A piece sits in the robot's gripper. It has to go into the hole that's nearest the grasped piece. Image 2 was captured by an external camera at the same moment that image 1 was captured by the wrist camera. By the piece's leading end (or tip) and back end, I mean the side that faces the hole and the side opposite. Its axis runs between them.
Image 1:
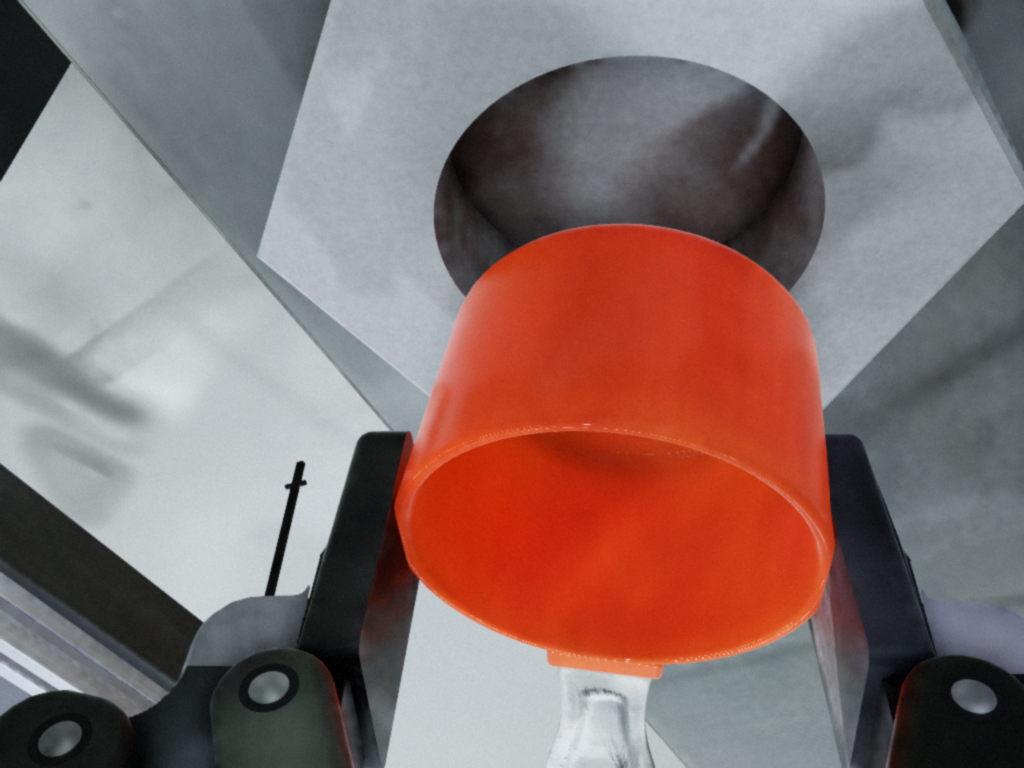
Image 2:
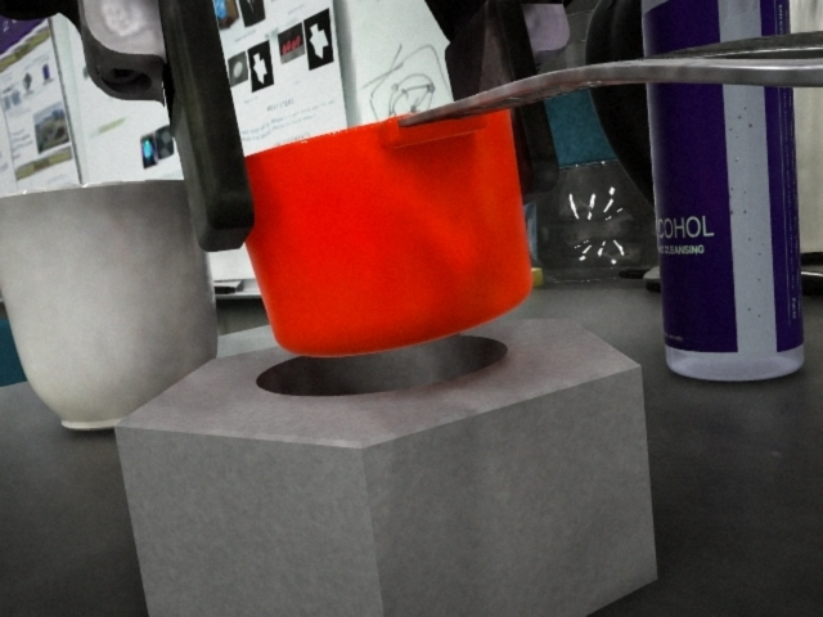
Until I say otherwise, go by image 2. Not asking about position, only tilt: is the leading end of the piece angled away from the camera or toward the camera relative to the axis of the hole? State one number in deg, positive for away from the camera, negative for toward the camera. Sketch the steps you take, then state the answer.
If it were straight, the piece would be seen about 82° from end-on
It's seen about 78° from end-on
Its back end leans 82 - 78 = 4° toward the camera, so its leading end points away from the camera
Answer: 4

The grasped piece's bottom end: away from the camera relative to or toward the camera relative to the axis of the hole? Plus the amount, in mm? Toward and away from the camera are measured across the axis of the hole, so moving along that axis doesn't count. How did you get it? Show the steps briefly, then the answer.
Image 2: leading end at (406, 318), hole at (382, 360)
Image 1: leading end at (632, 350), hole at (626, 228)
Let g be the gap along the axis, d the offset away from image 2's camera, and s the offset to the right in image 2
s ≈ 5.9 mm
In image 2 it looks 7.5 mm out along the axis: 0.98 g + 0.2 d = 7.5
In image 1 it looks 17.3 mm out along the axis: 0.64 g - 0.7 d + 0.32 s = 17.3
Solving: g = 10.2 mm, d = -12.7 mm
Answer: toward, 12.7 mm
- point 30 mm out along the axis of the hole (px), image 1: (632, 389)
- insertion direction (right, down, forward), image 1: [0.05, -0.74, 0.67]
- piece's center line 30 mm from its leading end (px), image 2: (371, 166)
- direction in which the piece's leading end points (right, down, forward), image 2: [0.21, 0.96, 0.19]
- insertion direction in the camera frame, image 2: [0.12, 0.98, 0.13]
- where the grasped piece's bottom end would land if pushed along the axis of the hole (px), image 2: (412, 369)
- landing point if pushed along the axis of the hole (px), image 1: (630, 300)

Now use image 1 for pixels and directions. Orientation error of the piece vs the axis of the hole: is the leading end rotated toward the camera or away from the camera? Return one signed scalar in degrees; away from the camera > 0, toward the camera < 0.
-1
